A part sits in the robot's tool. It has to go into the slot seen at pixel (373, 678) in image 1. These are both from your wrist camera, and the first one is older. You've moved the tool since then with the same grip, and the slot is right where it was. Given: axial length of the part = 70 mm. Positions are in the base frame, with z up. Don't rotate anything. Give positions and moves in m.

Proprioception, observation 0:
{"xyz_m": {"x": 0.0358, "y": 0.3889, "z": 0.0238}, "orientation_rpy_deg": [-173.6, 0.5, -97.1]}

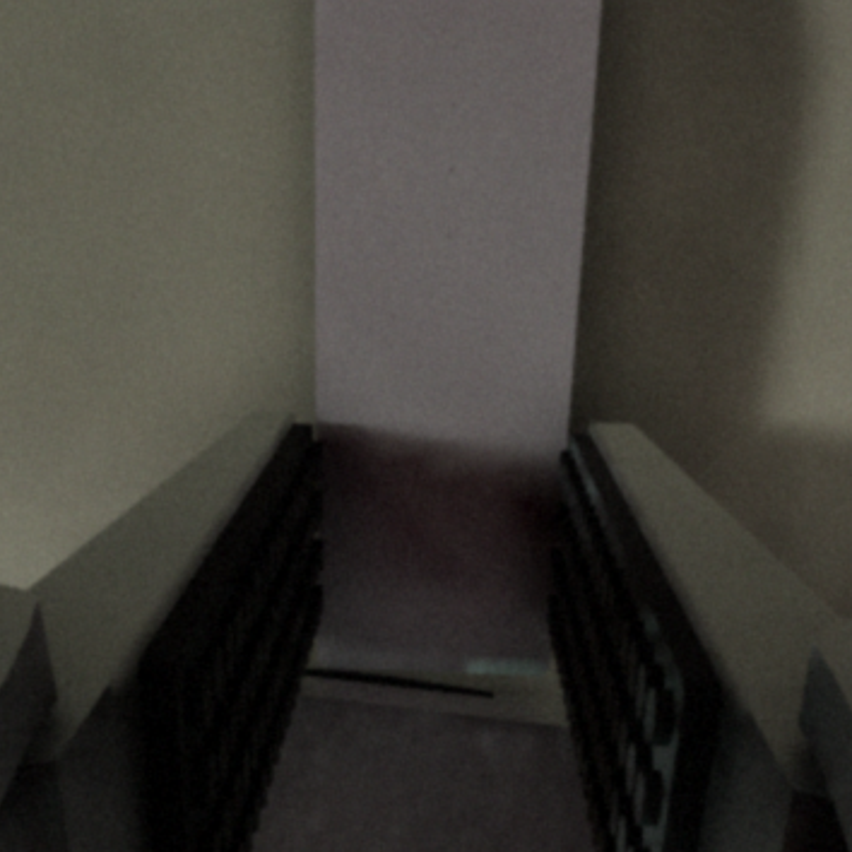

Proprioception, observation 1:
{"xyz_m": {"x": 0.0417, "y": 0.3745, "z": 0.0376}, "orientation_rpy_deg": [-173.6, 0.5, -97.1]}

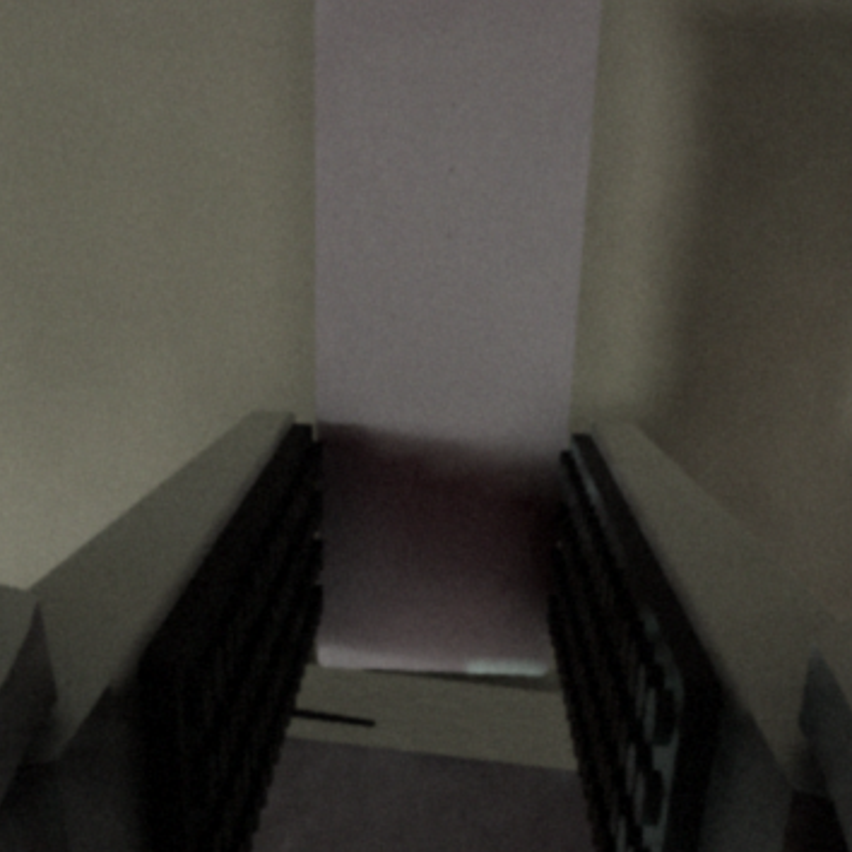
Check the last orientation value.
[-173.6, 0.5, -97.1]
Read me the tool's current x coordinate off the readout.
0.0417
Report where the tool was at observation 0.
{"x": 0.0358, "y": 0.3889, "z": 0.0238}
